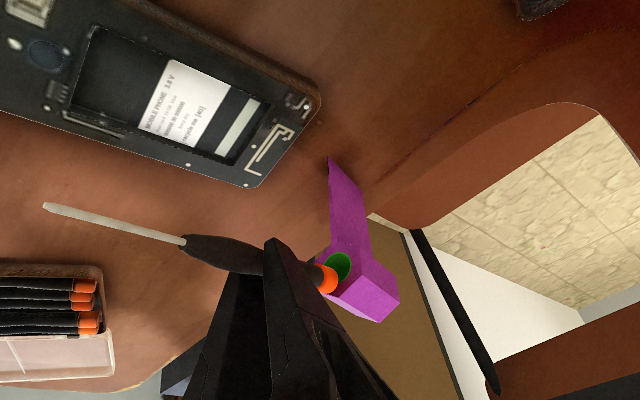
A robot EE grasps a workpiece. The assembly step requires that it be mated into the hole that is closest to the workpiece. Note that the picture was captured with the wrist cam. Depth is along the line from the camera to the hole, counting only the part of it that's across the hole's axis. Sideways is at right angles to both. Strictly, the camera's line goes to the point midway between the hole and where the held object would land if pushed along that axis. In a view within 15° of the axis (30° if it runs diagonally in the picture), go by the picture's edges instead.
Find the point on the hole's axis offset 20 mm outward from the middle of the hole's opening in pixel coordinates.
(311, 250)
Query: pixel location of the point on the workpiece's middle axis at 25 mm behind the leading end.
(297, 272)
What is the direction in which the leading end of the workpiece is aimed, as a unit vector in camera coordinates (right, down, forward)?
[0.48, 0.28, 0.83]
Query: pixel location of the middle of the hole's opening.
(336, 268)
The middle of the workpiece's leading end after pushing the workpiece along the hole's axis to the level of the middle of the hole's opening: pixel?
(331, 283)
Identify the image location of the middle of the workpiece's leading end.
(327, 280)
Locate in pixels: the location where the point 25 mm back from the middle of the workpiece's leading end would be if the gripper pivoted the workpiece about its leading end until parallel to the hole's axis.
(294, 258)
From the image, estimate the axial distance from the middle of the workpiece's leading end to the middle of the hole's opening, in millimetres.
3.4
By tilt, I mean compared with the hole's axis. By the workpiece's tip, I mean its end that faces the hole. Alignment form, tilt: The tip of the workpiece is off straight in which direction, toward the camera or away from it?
The tip is off straight by 12° away from the camera.
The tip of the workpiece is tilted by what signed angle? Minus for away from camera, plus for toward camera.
-12°
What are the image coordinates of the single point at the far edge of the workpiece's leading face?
(317, 274)
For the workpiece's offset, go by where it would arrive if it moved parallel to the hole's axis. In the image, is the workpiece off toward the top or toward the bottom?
Bottom
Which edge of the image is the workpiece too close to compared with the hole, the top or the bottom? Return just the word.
bottom
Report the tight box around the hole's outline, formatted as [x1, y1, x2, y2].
[323, 253, 350, 283]
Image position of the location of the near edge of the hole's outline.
(346, 275)
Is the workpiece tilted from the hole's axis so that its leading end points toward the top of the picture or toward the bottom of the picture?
Up
